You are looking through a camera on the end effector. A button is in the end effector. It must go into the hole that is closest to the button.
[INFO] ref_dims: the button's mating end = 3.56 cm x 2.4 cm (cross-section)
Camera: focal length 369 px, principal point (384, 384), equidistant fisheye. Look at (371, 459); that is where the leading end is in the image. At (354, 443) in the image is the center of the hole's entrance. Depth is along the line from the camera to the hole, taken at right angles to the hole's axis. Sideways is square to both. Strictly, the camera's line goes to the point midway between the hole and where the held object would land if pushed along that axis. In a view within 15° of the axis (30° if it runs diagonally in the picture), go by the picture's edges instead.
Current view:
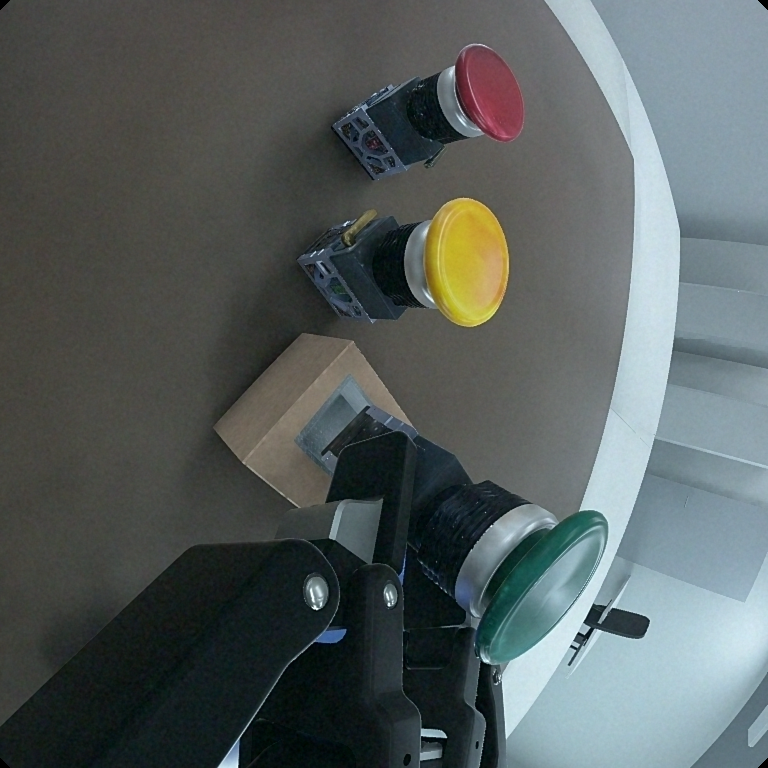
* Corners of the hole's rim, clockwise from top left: (350, 380), (400, 445), (358, 497), (297, 439)
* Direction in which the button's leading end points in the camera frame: [-0.50, -0.23, 0.83]
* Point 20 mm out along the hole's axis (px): (389, 461)
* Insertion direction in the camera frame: [-0.63, -0.18, 0.75]
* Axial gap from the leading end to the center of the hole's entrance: 12.0 mm
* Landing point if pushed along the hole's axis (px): (351, 448)
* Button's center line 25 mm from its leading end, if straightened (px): (422, 487)
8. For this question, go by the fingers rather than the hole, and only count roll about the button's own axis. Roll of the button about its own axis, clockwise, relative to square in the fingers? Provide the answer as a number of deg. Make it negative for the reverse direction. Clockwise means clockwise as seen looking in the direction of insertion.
0
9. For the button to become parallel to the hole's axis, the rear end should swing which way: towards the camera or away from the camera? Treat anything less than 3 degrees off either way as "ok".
Away
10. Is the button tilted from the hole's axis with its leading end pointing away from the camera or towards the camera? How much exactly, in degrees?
6 degrees away
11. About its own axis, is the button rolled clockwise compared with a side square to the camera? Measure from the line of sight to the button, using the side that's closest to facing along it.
Yes
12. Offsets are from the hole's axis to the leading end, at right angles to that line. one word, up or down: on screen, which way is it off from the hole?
down
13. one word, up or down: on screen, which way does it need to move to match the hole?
up
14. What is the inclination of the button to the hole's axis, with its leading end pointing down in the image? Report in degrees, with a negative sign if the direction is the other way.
-7
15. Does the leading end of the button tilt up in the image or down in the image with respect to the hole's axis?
Up
